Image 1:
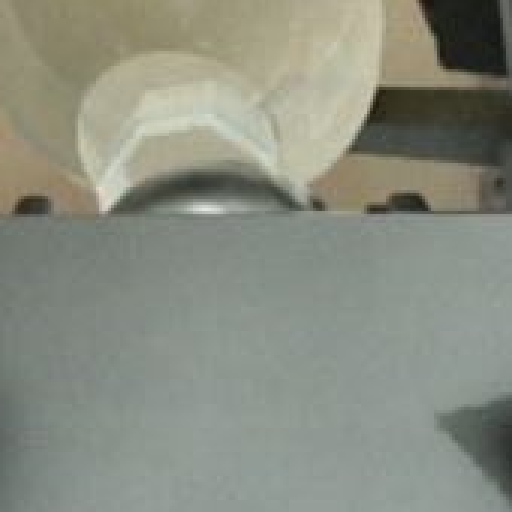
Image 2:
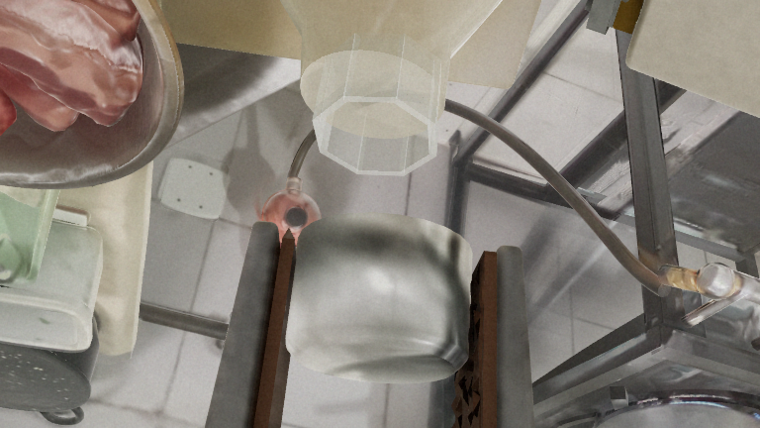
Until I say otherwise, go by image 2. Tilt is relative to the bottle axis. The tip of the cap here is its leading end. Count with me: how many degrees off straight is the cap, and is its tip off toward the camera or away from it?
9 degrees, toward the camera.
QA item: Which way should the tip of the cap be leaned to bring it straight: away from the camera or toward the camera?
The tip should be leaned 9° away from the camera.
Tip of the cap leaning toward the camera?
Yes
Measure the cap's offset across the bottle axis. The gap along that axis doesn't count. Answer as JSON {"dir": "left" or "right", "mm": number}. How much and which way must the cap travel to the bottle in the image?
{"dir": "left", "mm": 4.0}
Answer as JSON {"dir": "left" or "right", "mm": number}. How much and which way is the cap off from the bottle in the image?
{"dir": "right", "mm": 4.0}
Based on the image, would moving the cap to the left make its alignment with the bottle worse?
No
